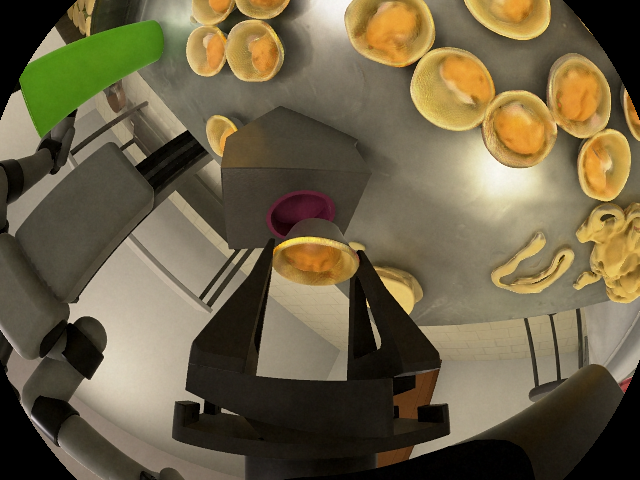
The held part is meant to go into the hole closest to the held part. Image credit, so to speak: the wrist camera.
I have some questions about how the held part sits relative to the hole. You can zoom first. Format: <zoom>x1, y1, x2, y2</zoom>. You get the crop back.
<zoom>220, 140, 400, 320</zoom>
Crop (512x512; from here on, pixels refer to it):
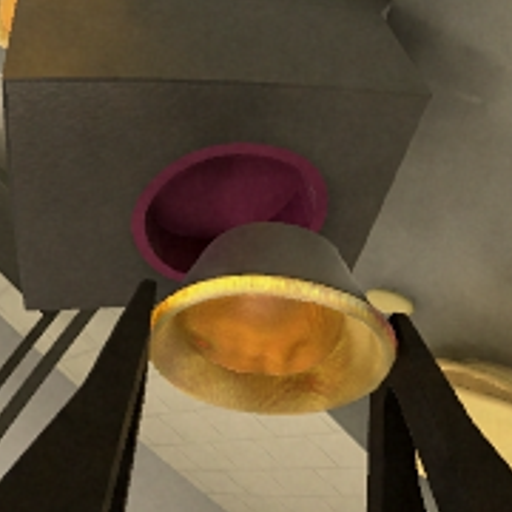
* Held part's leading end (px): (270, 266)
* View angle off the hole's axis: 48°
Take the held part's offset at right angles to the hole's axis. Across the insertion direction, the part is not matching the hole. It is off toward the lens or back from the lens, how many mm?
Toward the lens, 9 mm.
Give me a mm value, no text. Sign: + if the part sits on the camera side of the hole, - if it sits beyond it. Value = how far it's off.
9
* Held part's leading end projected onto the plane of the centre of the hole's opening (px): (250, 190)
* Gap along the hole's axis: 24 mm
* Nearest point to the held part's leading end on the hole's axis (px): (247, 296)
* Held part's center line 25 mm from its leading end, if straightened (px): (296, 362)
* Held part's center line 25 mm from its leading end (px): (268, 365)
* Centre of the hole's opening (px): (230, 221)
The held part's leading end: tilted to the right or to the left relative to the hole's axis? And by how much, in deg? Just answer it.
Right, 13°
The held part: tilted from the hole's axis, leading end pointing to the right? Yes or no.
Yes
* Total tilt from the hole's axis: 13°
